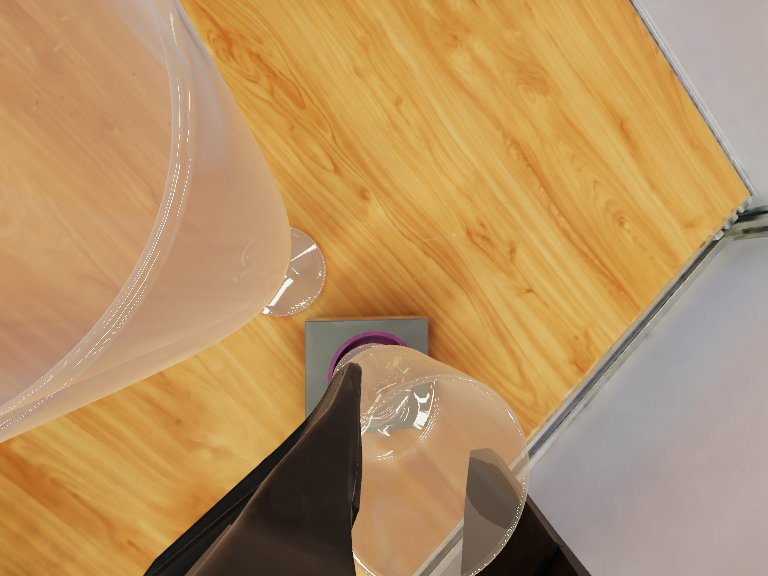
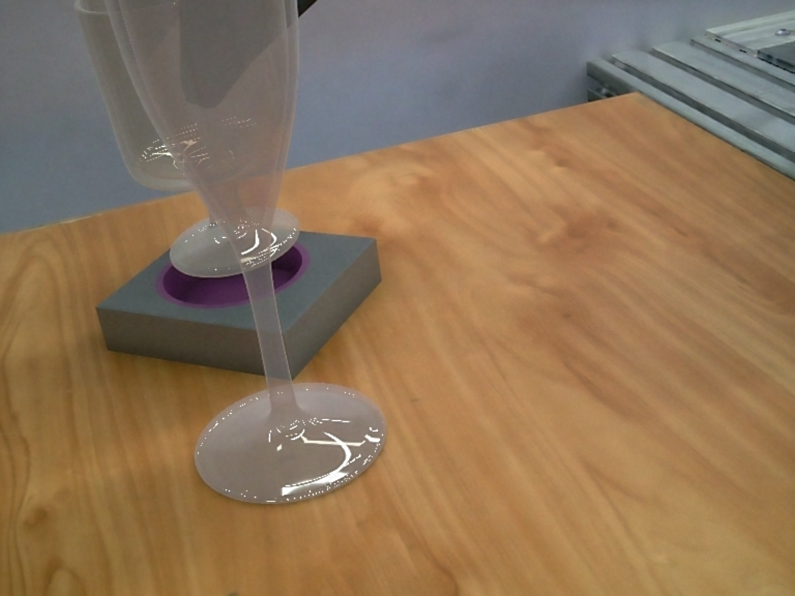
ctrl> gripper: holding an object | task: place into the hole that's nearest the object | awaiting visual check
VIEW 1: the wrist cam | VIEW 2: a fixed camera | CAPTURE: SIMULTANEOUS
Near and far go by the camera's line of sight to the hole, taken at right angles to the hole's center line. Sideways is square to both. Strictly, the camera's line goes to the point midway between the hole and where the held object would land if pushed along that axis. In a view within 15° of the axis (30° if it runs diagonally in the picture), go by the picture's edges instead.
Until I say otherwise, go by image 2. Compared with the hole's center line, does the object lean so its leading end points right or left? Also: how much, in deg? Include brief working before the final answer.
Leading end at [236, 245]
10 mm back along its center line: [230, 224]
If it were straight, that would be at [231, 224]
The difference has a component of 1.6 px left
At about 2.36 px/mm, that's 1.6 / 2.36 = 0.7 mm
Its tail end leans asin(0.7 / 10) = 4° that way, so its leading end points right
Answer: Right, 4°

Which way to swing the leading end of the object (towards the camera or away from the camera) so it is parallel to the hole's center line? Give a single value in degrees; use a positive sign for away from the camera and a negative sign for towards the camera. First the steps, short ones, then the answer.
Leading end at [236, 245]
10 mm back along its center line: [230, 224]
If it were straight, that would be at [231, 224]
The difference has a component of 0.2 px towards the camera
At about 0.95 px/mm, that's 0.2 / 0.95 = 0.2 mm
Its tail end leans asin(0.2 / 10) = 1° that way, so its leading end points away from the camera
Answer: -1

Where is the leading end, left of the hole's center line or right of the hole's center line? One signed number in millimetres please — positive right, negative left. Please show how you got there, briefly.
Leading end at [236, 245], hole at [232, 269]
Gap along the axis ≈ 11.6 mm
Pushed straight in, it lands at [241, 268]
Its miss has a component of 8.2 px right
Scale that way ≈ 2.31 px/mm
Offset = 8.2 / 2.31 = 3.5 mm
Answer: 3.5
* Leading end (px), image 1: [371, 383]
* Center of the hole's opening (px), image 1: [374, 376]
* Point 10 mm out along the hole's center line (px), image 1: [376, 380]
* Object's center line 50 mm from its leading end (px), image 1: [389, 409]
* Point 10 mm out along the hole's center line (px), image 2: [228, 249]
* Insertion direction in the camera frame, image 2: [0.11, 0.87, 0.48]
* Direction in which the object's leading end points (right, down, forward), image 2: [0.18, 0.84, 0.51]
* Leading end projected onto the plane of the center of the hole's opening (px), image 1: [369, 378]
